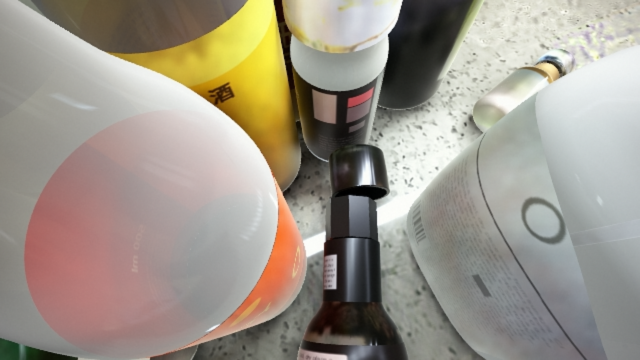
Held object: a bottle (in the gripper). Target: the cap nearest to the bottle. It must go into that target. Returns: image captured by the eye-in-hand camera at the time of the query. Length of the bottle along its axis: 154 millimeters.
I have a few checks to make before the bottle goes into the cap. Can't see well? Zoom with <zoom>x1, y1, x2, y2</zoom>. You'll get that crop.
<zoom>220, 130, 450, 360</zoom>
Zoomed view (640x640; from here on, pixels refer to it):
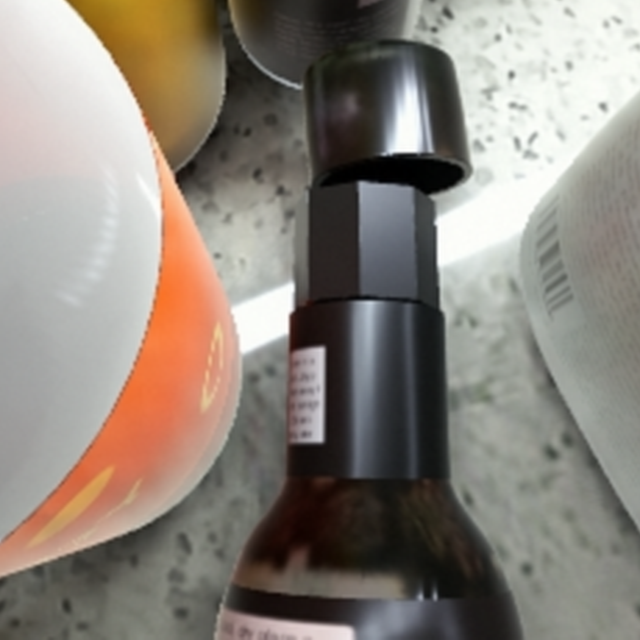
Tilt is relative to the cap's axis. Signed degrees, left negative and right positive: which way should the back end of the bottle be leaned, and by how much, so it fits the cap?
+4.7°
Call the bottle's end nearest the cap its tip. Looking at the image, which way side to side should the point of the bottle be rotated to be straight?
Left
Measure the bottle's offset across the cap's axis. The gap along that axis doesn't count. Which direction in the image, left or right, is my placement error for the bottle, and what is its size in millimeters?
Left, 6.0 mm
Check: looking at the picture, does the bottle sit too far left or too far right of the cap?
Too far left
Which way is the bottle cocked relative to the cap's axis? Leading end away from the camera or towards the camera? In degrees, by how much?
1.9° away
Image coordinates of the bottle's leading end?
(363, 203)
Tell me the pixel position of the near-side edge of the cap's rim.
(390, 158)
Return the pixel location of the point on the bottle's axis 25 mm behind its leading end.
(366, 328)
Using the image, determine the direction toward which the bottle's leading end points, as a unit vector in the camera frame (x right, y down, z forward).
[0.02, -0.93, 0.35]
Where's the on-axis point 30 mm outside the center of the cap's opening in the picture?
(408, 329)
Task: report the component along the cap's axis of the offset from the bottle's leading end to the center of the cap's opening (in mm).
4.7
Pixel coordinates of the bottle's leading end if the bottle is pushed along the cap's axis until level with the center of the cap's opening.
(361, 181)
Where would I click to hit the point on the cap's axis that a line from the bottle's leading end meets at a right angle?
(393, 202)
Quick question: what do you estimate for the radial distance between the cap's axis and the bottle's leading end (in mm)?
6.3
